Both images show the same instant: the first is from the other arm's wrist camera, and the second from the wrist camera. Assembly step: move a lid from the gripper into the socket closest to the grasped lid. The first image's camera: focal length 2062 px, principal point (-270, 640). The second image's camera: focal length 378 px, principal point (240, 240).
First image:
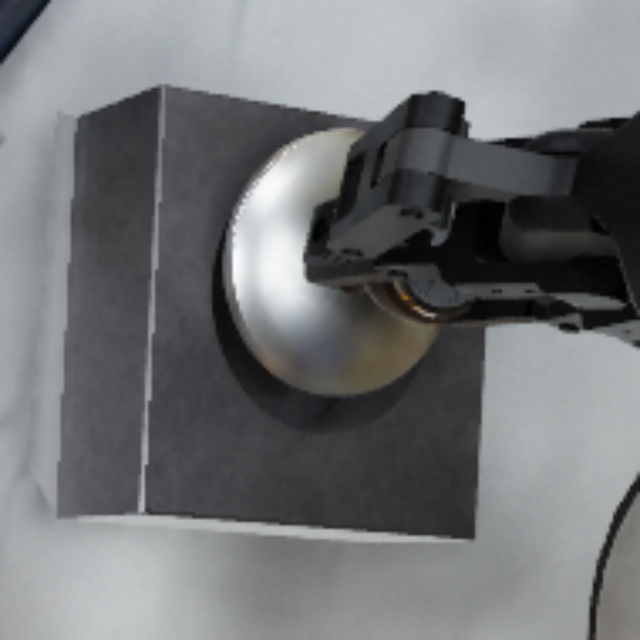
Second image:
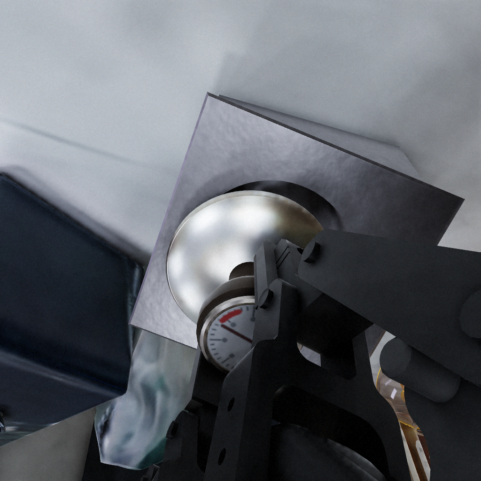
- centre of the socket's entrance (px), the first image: (324, 298)
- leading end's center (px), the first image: (339, 264)
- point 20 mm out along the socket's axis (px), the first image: (372, 289)
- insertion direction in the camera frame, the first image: [-0.38, -0.03, 0.92]
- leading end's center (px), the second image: (249, 270)
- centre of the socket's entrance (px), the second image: (269, 263)
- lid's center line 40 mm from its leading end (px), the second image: (250, 327)
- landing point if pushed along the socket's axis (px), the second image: (250, 263)
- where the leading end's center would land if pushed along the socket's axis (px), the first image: (317, 268)
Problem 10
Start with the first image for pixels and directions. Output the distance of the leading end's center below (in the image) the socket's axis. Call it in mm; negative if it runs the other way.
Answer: -8.5
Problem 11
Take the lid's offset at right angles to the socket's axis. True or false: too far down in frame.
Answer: False
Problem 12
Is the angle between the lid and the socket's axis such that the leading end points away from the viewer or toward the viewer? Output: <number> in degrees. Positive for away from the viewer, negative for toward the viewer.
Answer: 6
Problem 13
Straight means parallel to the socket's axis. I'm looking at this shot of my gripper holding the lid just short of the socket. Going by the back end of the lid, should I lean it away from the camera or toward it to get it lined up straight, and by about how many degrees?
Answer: Away from the camera, 6°
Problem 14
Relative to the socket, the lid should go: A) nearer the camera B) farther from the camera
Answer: B
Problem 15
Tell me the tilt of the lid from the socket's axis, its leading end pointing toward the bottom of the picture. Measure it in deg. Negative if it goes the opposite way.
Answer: -3
